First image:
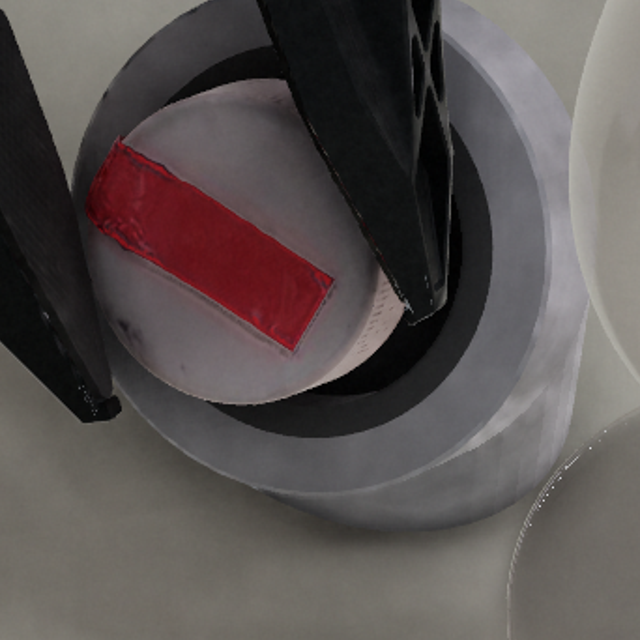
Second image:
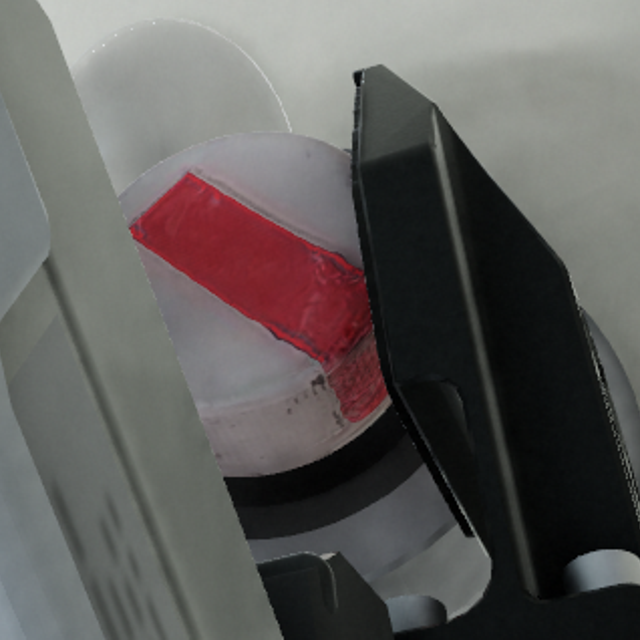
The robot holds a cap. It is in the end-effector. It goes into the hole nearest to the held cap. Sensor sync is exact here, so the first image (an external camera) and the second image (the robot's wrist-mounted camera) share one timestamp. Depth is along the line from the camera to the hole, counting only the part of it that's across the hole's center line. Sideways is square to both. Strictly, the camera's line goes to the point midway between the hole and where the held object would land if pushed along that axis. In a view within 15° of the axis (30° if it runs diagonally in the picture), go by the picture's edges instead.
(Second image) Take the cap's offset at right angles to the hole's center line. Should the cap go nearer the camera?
No
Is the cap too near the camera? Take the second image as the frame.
Yes
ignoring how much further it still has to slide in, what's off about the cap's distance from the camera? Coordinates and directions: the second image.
it's too close
